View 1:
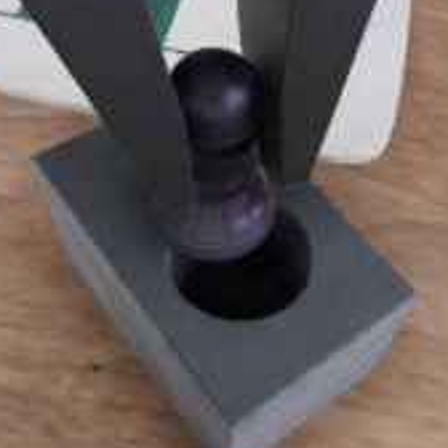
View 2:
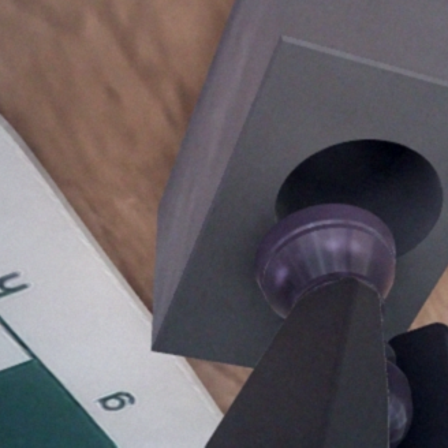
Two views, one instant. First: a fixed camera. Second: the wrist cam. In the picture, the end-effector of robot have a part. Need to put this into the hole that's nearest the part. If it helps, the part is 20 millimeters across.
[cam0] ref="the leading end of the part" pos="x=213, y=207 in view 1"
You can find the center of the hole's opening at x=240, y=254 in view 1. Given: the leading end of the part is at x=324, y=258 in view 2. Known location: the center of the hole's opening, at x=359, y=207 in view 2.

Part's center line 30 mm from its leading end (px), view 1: x=215, y=72
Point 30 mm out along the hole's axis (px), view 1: x=250, y=121
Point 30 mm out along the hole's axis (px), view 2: x=400, y=387
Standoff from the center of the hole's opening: 0.8 mm
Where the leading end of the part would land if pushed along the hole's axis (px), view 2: x=324, y=254
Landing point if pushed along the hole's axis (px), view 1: x=213, y=210
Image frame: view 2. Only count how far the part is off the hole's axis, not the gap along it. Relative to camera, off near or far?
Far
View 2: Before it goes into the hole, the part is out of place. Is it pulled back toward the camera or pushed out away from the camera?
Pushed out
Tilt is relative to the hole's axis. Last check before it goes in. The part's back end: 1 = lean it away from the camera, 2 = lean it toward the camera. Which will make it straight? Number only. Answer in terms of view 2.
1
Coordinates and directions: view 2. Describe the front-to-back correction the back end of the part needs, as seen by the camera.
Leaning away from the camera
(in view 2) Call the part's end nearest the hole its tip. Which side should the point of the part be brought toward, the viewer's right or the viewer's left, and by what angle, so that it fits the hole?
The viewer's right, 3°
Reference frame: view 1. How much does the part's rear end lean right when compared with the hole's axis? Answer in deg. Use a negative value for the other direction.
0
